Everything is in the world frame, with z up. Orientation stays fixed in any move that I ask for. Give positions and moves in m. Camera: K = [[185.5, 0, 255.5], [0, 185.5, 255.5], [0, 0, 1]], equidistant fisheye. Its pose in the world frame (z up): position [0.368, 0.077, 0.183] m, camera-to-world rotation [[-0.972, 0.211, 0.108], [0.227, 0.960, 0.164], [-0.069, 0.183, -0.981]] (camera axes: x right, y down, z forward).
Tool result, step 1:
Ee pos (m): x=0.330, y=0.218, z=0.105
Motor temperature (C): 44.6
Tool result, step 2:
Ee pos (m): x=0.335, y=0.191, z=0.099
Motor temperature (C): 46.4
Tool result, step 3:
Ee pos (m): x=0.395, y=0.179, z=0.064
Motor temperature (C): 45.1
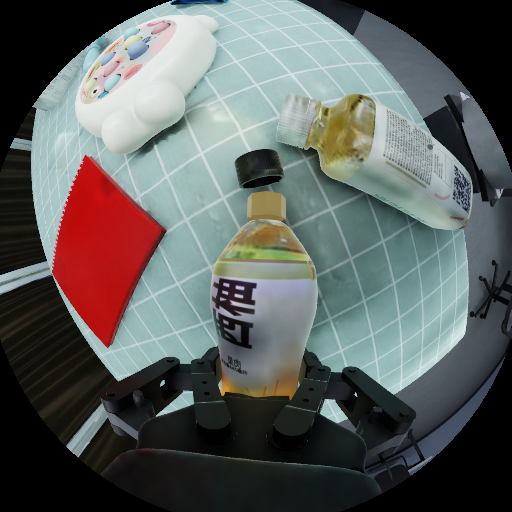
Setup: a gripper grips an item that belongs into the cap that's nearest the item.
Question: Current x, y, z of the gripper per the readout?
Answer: x=0.395, y=0.179, z=0.064
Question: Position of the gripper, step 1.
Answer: x=0.330, y=0.218, z=0.105
